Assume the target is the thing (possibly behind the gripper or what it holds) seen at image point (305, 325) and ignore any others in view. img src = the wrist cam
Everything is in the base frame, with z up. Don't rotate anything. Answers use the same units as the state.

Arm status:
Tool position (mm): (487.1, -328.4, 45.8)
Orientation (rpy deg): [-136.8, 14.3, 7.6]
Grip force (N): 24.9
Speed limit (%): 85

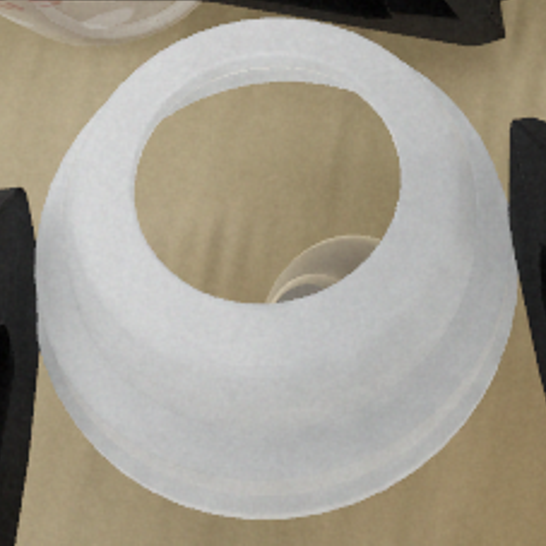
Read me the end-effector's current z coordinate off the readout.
45.8 mm
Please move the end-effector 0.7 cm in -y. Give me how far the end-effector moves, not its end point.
(0.0, -7.0, 0.0)
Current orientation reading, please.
[-136.8, 14.3, 7.6]
